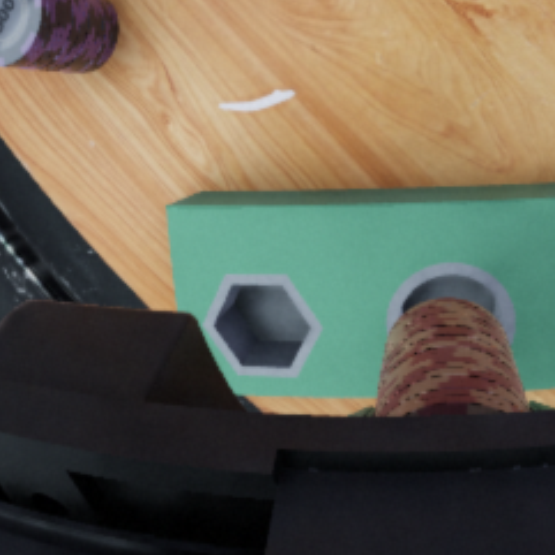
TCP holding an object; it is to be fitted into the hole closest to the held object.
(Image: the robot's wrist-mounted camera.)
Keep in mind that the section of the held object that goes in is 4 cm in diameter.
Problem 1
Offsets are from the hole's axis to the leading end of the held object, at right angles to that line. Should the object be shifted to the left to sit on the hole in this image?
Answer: No
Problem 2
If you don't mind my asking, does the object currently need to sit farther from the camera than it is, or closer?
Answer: farther
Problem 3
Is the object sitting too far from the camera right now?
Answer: No
